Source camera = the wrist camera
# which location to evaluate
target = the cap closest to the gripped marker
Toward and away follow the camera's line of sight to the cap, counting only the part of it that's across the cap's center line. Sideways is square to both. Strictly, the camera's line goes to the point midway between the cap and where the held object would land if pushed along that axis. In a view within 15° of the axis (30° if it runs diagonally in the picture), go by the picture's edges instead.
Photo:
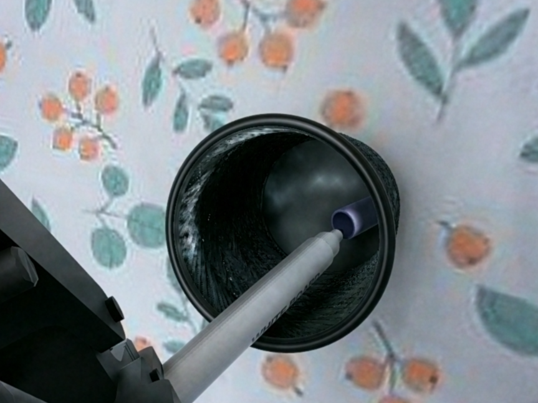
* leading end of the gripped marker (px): (341, 230)
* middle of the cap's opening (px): (342, 224)
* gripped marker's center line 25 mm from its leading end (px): (319, 251)
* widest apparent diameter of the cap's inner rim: 27 px
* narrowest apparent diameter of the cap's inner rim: 19 px
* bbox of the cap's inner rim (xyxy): [332, 212, 353, 237]
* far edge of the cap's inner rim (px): (334, 228)
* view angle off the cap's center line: 45°
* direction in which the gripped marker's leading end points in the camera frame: [0.53, -0.33, 0.78]
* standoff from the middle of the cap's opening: 3.0 mm
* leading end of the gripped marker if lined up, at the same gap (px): (338, 226)
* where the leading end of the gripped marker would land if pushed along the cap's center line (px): (345, 228)
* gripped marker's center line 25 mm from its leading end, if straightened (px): (307, 247)
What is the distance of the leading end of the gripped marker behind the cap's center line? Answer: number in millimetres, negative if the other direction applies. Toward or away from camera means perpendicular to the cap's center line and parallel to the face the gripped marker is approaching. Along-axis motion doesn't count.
-0.6
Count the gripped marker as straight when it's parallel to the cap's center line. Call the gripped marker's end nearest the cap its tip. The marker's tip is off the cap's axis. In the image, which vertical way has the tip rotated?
Up
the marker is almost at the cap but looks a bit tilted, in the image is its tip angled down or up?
its tip is angled up.
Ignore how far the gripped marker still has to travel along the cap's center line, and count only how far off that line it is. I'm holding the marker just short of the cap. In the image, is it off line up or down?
down
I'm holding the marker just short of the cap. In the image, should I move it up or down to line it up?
up
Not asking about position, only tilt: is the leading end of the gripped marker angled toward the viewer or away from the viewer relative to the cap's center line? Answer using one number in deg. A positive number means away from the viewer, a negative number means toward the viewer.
13
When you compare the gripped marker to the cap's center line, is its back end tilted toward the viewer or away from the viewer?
toward
